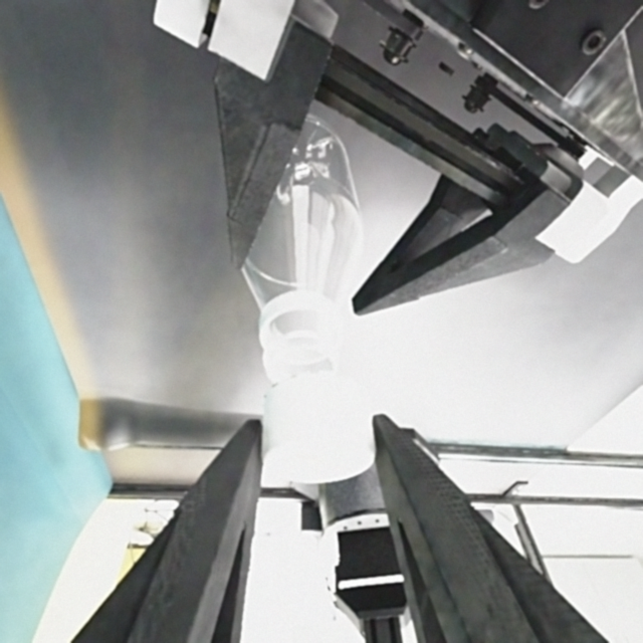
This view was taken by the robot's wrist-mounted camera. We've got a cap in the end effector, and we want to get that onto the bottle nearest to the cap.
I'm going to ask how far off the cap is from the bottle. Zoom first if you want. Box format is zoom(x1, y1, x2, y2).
zoom(190, 260, 460, 530)
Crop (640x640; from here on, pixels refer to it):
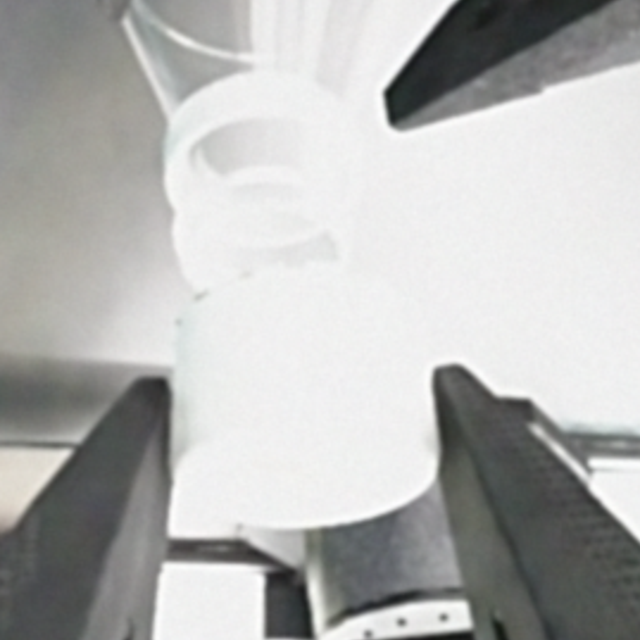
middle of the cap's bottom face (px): (299, 333)
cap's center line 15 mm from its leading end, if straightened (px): (305, 445)
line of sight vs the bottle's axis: 50°
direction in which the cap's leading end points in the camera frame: [-0.05, -0.74, 0.67]
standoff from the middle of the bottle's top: 19.8 mm
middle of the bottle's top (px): (265, 259)
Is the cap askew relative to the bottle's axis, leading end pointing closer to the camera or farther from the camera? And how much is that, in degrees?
closer, 5°
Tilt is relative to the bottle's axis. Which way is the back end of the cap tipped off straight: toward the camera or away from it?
The back end is tipped away from the camera.
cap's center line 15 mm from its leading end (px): (304, 450)
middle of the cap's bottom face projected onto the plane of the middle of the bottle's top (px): (293, 214)
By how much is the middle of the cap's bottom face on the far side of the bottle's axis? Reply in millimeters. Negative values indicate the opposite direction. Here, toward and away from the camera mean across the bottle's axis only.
-9.5
